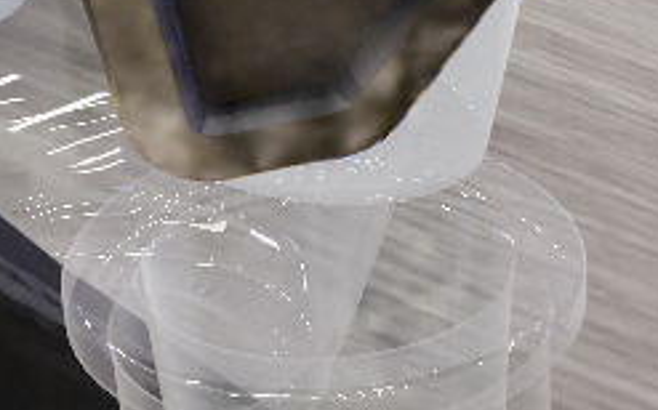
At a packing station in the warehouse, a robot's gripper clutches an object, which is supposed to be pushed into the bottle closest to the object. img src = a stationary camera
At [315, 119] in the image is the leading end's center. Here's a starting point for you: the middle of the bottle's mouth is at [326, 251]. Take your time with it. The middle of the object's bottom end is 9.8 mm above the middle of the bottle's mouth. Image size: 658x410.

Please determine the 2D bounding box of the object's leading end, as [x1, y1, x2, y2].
[133, 41, 488, 205]
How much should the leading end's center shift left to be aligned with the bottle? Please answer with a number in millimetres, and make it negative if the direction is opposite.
0
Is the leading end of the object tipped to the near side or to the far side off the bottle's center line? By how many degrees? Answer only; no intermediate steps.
near side, 1°
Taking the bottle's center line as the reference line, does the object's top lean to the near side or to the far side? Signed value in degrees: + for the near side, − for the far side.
-1
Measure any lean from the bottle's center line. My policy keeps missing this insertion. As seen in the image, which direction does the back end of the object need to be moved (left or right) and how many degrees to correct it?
Left, 9 degrees
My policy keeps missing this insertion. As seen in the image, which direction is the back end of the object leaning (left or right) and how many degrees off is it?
Right, 9 degrees
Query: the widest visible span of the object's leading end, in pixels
357 px
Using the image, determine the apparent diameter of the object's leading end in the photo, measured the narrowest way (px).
160 px
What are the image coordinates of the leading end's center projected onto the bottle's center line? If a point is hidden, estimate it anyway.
[316, 117]
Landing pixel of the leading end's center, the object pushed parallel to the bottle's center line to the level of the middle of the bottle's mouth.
[325, 252]
